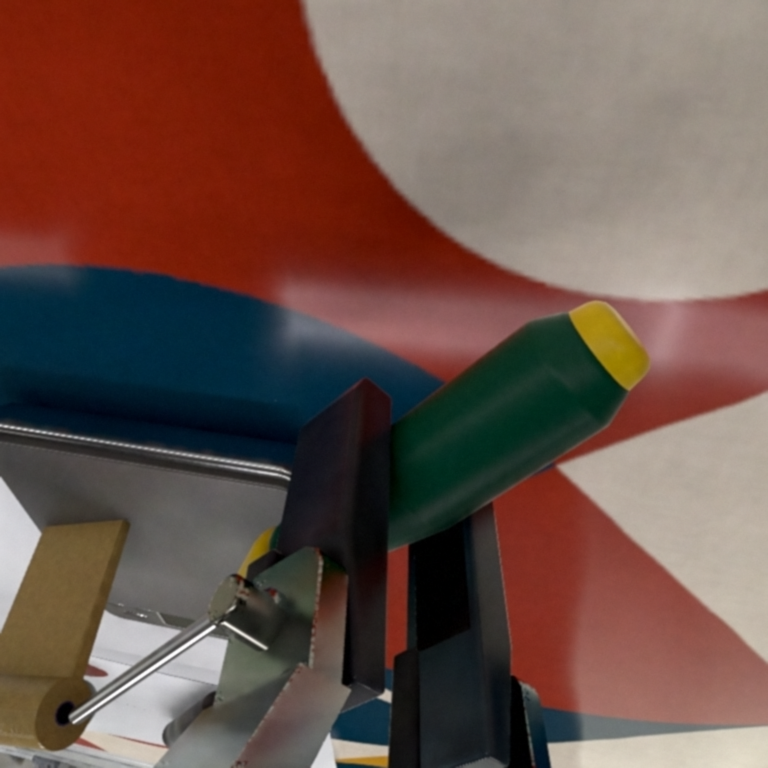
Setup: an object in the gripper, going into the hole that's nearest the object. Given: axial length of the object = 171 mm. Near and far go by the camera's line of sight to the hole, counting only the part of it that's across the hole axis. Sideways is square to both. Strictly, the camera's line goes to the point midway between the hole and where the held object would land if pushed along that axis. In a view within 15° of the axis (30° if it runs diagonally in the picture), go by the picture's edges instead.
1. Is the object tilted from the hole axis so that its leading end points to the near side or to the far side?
far side
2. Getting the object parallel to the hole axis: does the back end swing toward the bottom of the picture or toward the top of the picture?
down
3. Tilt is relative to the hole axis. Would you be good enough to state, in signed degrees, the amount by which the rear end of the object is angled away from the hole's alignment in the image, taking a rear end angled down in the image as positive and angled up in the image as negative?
-21°
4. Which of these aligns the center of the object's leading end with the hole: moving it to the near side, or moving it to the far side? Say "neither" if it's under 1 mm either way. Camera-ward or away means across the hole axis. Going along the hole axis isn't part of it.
far side
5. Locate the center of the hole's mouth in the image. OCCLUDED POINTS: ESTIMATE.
(65,713)
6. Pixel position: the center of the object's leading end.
(75,717)
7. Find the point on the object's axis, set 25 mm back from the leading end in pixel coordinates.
(126,681)
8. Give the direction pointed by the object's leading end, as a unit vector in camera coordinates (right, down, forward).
[-0.72, 0.57, 0.40]
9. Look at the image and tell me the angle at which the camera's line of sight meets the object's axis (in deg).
32°
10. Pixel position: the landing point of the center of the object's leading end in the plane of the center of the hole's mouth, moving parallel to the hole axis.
(59,715)
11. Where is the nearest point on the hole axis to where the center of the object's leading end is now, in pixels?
(80,714)
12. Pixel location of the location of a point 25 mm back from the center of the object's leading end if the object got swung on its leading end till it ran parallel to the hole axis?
(143,723)
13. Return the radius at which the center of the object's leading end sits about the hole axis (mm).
2 mm
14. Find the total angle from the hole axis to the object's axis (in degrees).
26°
